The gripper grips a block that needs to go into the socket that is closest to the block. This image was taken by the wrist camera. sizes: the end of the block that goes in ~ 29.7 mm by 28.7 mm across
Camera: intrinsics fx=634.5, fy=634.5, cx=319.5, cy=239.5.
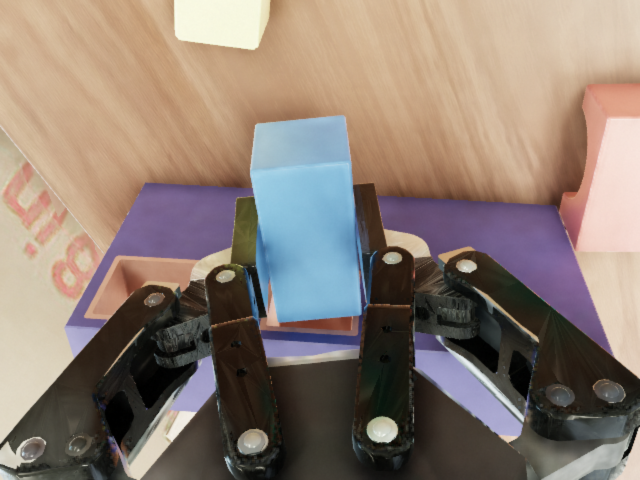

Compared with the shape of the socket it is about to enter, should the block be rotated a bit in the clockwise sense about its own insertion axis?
Yes

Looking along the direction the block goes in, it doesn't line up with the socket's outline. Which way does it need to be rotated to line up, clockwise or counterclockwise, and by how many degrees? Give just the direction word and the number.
clockwise 6.1

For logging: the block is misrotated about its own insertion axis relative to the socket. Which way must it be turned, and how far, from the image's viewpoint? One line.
clockwise 6.1 degrees

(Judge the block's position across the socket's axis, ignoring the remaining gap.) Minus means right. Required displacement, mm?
2.2 mm

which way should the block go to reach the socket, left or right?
left

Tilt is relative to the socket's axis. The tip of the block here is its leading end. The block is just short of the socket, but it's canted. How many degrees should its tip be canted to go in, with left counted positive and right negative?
+6.2°

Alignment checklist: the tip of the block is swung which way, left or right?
right
